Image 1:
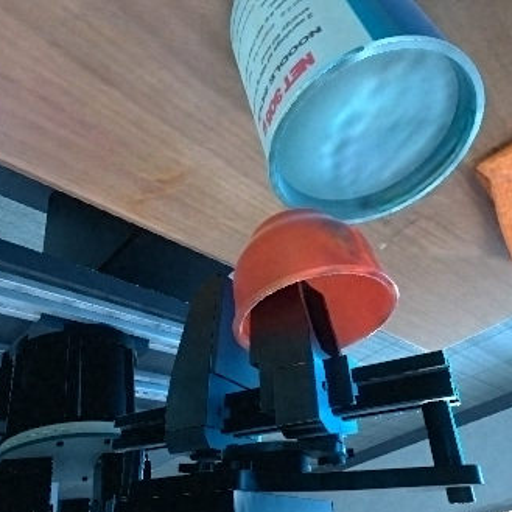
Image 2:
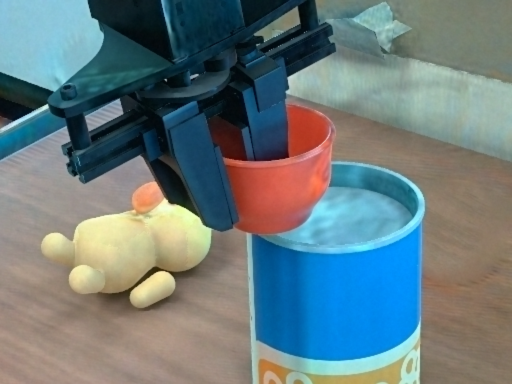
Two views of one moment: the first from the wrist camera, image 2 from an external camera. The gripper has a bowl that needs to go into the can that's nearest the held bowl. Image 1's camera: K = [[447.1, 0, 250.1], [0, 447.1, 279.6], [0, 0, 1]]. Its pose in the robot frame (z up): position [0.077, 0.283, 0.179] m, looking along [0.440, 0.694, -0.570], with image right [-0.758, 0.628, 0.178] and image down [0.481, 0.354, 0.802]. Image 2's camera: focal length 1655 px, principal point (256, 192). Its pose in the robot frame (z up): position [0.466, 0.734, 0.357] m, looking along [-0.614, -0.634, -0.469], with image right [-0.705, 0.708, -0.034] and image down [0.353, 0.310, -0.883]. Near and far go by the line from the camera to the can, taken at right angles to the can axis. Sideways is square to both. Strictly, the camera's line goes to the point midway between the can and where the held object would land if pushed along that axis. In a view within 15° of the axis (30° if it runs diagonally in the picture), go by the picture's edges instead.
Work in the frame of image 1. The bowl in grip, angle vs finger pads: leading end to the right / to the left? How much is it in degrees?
9 deg left
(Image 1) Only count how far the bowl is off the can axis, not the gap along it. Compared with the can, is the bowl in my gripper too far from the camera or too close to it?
It's too far from the camera.
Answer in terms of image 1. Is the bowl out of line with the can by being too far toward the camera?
No
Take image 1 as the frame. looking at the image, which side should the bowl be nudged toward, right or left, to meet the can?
right
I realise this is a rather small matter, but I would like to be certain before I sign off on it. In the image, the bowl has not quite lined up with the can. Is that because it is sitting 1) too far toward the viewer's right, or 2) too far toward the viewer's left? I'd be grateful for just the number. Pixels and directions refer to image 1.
2
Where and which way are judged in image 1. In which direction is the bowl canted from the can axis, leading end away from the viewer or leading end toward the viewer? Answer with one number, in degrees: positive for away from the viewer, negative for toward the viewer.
1
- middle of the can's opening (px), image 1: (374, 150)
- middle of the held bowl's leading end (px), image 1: (292, 236)
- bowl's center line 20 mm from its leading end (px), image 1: (306, 286)
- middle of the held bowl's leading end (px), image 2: (268, 217)
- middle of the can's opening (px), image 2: (333, 202)
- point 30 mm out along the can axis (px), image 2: (332, 125)
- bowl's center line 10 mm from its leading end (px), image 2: (267, 190)
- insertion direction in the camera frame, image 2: [0.03, 0.88, 0.47]
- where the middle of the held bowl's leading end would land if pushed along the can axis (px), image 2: (269, 240)
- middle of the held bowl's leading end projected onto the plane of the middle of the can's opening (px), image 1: (286, 216)
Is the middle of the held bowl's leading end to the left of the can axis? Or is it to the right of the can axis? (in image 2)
left
